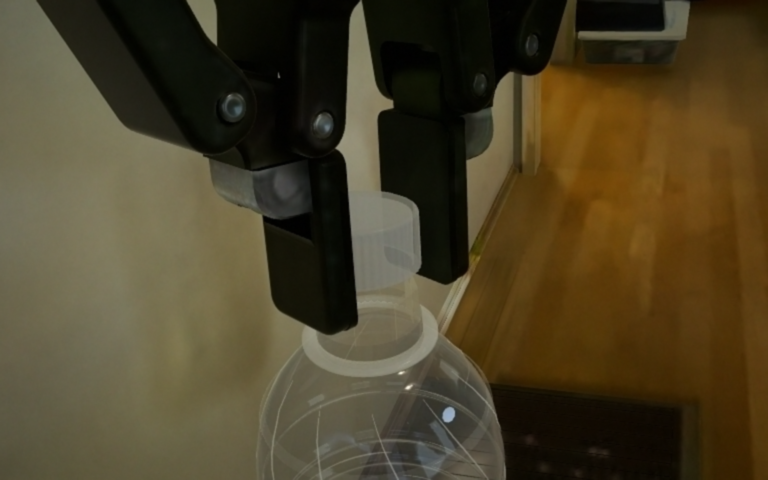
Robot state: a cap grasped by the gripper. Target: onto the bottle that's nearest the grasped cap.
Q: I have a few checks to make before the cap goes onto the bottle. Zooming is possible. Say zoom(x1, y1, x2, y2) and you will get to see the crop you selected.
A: zoom(270, 180, 470, 380)
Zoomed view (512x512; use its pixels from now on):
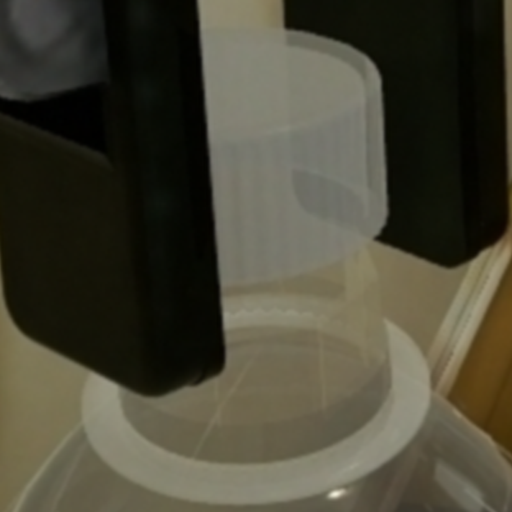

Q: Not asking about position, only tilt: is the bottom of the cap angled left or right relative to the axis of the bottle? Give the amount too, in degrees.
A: left, 1.7 degrees

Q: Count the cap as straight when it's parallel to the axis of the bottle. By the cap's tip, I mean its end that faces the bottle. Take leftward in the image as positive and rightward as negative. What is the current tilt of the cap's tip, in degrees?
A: 1.7°

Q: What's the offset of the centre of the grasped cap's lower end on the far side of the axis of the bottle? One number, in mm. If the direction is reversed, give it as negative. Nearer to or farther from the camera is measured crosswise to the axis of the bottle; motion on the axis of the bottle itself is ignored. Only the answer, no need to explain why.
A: +1

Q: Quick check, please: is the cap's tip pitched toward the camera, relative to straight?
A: Yes

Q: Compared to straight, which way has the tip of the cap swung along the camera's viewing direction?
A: Toward the camera

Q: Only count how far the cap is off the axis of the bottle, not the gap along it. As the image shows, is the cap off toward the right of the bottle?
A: No

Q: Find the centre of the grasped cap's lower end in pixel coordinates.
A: x=222, y=218

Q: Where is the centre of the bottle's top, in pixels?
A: x=245, y=269

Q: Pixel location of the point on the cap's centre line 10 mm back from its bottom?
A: x=216, y=112

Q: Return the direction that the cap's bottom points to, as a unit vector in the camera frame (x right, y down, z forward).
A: [0.04, 0.93, 0.36]

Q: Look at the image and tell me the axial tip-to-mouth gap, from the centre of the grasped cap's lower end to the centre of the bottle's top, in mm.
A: 5 mm

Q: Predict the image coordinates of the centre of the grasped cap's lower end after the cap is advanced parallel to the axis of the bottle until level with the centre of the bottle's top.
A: x=226, y=262
